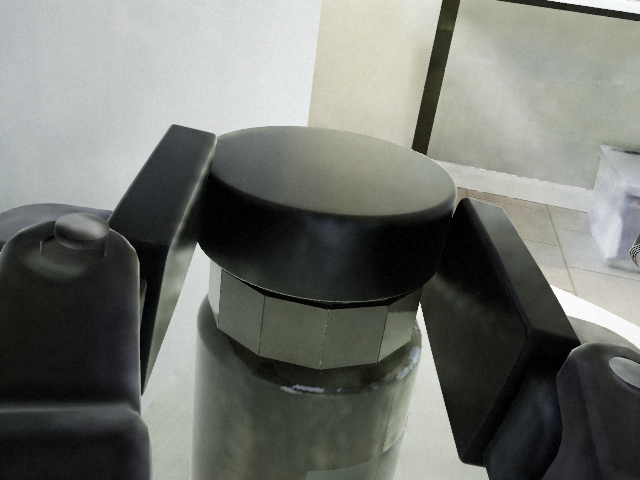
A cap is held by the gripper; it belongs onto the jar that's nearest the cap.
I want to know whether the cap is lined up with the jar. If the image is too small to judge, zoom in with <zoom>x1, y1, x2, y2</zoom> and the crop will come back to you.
<zoom>110, 90, 490, 470</zoom>
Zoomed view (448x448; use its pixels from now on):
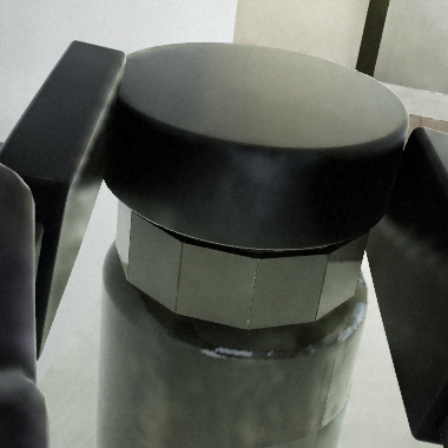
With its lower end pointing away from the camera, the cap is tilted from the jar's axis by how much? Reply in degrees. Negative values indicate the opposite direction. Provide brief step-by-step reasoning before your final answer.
If it were straight, the cap would be seen about 65° from end-on
It's seen about 64° from end-on
Its top leans 65 - 64 = 1° toward the camera, so its lower end points away from the camera
So: 1
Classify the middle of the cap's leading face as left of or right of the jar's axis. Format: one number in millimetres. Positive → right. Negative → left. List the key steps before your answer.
Lower end at [245, 174], jar at [247, 189]
Gap along the axis ≈ 1.5 mm
Pushed straight on, it lands at [244, 183]
Its miss has a component of 4.6 px left
Scale that way ≈ 6.54 px/mm
Offset = 4.6 / 6.54 = 0.7 mm
So: -0.7
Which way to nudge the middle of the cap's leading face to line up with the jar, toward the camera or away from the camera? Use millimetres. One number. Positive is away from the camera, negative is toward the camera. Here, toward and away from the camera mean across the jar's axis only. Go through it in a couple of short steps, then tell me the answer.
Lower end at [245, 174], jar at [247, 189]
Gap along the axis ≈ 1.5 mm
Pushed straight on, it lands at [244, 183]
Its miss has a component of 6.1 px away from the camera
Scale that way ≈ 2.89 px/mm
Offset = 6.1 / 2.89 = 2.1 mm
So: -2.1
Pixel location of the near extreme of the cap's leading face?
[234, 251]
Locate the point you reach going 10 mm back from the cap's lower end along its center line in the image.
[253, 113]
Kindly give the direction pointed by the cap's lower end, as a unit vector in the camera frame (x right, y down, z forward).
[-0.12, 0.89, 0.44]
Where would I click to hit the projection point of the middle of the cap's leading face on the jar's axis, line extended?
[249, 181]
